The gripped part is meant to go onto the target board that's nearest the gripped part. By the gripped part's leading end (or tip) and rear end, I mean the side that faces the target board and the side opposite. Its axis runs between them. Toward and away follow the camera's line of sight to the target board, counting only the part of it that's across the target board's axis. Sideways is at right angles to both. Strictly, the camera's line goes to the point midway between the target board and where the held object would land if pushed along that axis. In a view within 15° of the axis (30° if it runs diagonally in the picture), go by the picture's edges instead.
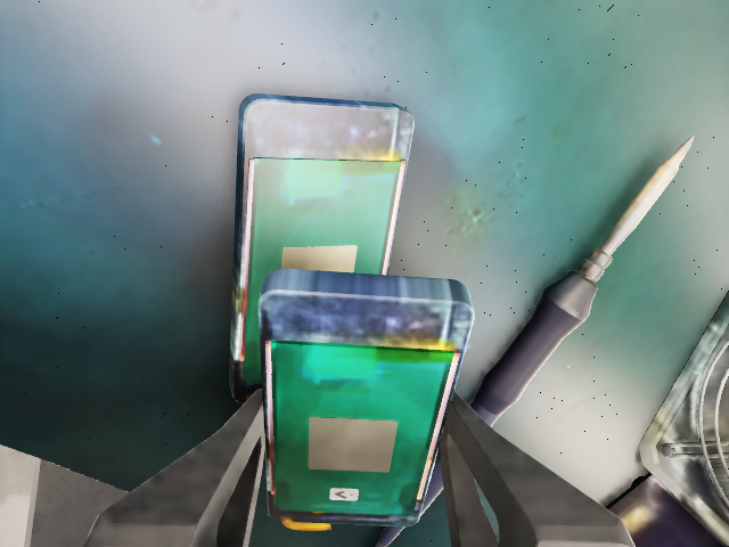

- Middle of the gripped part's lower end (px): (354, 402)
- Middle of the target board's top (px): (319, 278)
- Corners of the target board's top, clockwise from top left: (248, 157), (406, 160), (371, 367), (239, 385)
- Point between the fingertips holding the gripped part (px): (354, 403)
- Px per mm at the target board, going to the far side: 2.4
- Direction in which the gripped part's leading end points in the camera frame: [0.00, -0.62, 0.79]
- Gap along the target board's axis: 31.8 mm
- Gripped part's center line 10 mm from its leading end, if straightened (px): (365, 422)
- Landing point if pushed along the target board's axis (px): (323, 347)

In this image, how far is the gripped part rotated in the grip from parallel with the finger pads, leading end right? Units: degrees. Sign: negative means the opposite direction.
0

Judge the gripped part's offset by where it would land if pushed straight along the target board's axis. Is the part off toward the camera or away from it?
away

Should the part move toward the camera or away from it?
toward

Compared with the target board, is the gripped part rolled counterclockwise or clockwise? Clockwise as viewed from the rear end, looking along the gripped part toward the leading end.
Counterclockwise

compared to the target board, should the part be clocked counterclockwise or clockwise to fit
clockwise

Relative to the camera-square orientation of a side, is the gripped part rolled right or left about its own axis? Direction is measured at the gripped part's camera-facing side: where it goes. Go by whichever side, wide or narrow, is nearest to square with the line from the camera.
Right
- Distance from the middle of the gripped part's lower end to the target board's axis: 29.8 mm
